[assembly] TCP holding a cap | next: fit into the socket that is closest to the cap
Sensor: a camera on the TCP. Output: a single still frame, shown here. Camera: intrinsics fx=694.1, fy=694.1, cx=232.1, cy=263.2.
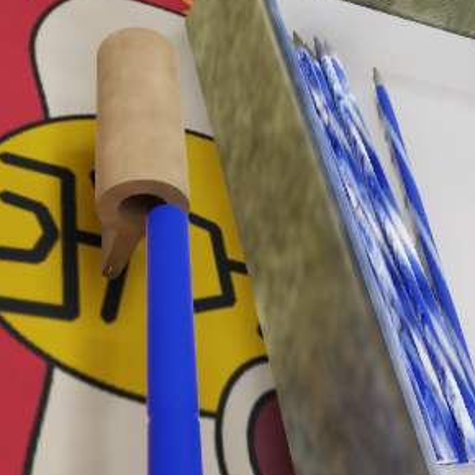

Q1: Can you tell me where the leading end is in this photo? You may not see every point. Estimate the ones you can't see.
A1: (167, 218)
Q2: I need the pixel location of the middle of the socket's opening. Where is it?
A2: (143, 209)
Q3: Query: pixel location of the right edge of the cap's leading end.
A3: (188, 217)
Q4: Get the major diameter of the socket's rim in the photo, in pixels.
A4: 51
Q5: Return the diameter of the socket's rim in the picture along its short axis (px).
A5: 31
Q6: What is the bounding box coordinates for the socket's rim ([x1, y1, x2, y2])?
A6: [118, 193, 168, 224]
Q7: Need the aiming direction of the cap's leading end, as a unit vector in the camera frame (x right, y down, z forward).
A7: [-0.08, -0.78, 0.62]
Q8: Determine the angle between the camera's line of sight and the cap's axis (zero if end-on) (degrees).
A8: 48
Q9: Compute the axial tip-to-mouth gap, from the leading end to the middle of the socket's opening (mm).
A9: 3.3
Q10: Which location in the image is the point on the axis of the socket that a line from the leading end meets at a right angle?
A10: (144, 226)
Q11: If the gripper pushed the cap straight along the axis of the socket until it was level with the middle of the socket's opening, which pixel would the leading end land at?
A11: (166, 201)
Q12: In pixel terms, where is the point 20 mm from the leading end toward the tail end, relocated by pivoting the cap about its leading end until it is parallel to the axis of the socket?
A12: (174, 333)
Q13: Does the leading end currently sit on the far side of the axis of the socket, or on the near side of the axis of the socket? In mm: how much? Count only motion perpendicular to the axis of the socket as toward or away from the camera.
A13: 1.8 mm to the near side
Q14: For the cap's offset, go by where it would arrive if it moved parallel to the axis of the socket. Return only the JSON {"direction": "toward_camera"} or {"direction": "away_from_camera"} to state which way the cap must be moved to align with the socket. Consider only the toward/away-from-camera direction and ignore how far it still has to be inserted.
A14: {"direction": "away_from_camera"}
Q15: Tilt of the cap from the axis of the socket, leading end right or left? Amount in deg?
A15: 1 deg right
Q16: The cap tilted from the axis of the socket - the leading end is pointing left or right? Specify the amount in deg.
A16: 1 deg right
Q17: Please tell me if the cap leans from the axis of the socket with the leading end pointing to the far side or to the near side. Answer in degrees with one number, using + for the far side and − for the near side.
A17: 5
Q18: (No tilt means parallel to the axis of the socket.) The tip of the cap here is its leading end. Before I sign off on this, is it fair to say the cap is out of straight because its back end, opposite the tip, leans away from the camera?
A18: No
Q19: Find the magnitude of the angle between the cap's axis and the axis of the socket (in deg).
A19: 5
